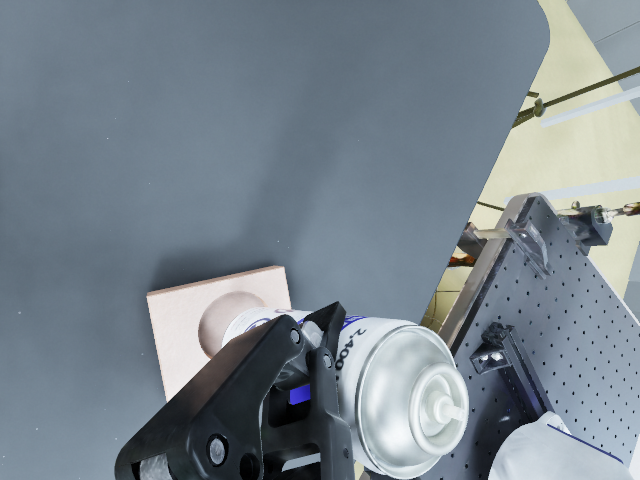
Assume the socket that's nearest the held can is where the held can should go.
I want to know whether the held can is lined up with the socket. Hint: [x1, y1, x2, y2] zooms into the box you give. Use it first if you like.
[30, 90, 420, 480]
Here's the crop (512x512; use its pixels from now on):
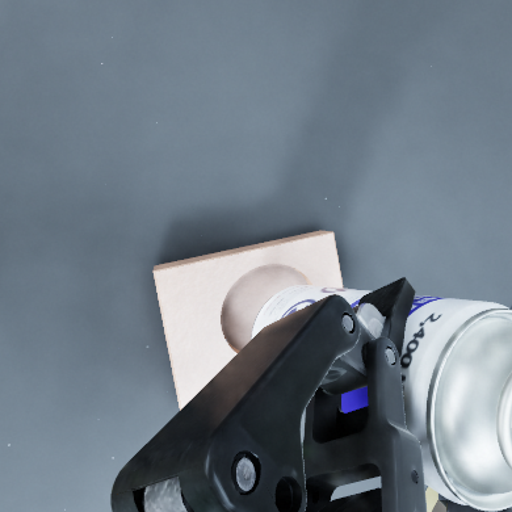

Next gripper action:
Tilt the held can's rear end 7° left and 5° down in the image, pivoting on its leading end. Move the held can 9.5 mm left and 7.8 mm up in the image. Then slide it straight in.

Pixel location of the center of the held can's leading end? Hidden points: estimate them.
(297, 334)

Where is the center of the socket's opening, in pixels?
(272, 313)

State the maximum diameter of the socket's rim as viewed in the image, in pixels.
104

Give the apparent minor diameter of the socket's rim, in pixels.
93

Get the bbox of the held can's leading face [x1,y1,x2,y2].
[250, 286, 339, 384]

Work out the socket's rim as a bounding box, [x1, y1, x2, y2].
[220, 263, 319, 363]

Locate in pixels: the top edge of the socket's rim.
(272, 263)

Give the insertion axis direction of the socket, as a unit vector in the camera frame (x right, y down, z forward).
[-0.43, 0.03, 0.90]

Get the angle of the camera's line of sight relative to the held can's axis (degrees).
23

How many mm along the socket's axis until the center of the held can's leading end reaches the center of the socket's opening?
Hard to tell at this size: probably 25 to 58 mm. A closer look would settle it.

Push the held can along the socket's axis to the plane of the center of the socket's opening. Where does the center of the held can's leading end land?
(286, 323)

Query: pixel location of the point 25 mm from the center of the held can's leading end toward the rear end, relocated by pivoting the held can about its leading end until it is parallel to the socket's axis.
(309, 344)
